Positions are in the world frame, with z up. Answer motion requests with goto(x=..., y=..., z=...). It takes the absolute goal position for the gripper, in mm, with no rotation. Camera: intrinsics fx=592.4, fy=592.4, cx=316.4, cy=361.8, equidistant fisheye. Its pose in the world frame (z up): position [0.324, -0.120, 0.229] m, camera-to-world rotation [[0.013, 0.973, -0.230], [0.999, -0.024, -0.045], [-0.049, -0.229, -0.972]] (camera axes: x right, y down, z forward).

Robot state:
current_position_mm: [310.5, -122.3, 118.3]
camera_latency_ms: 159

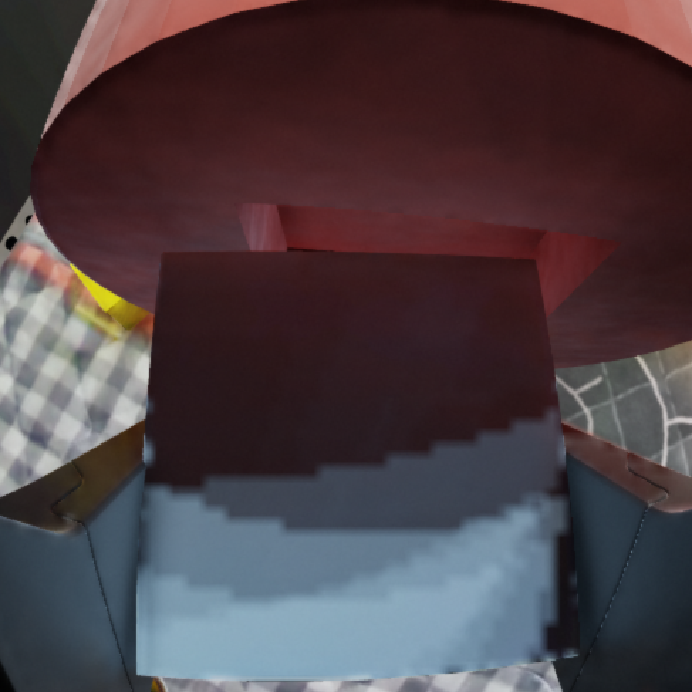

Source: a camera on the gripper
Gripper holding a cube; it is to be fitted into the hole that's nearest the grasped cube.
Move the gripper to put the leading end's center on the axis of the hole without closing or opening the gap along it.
goto(x=312.1, y=-108.7, z=122.5)
